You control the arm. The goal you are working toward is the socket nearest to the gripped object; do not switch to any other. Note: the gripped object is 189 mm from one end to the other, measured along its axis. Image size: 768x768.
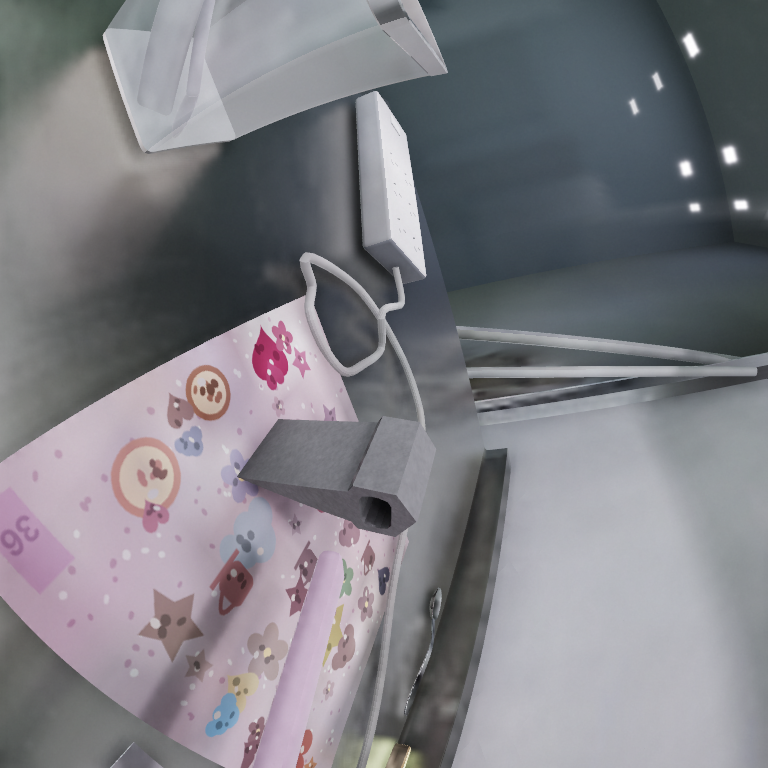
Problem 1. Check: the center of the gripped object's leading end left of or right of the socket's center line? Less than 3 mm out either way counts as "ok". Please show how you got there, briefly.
Leading end at (333, 560), socket at (375, 513)
Gap along the axis ≈ 23.7 mm
Pushed straight in, it lands at (355, 506)
Its miss has a component of 20.4 px left
Scale that way ≈ 2.76 px/mm
Offset = 20.4 / 2.76 = 7.4 mm
Answer: Left

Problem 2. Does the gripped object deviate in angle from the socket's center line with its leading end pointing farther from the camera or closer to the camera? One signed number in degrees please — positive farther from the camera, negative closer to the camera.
9

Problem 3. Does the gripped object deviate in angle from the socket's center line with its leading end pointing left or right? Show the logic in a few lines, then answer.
Leading end at (333, 560)
50 mm back along its center line: (291, 702)
If it were straight, that would be at (273, 699)
The difference has a component of 17.3 px right
At about 3.81 px/mm, that's 17.3 / 3.81 = 4.5 mm
Its rear end leans asin(4.5 / 50) = 5° that way, so its leading end points left
Answer: Left

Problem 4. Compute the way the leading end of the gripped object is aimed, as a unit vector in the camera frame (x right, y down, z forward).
[0.14, -0.46, 0.88]

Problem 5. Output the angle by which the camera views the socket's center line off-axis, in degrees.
56°

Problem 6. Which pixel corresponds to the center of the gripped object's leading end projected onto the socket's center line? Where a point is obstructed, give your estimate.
(354, 568)
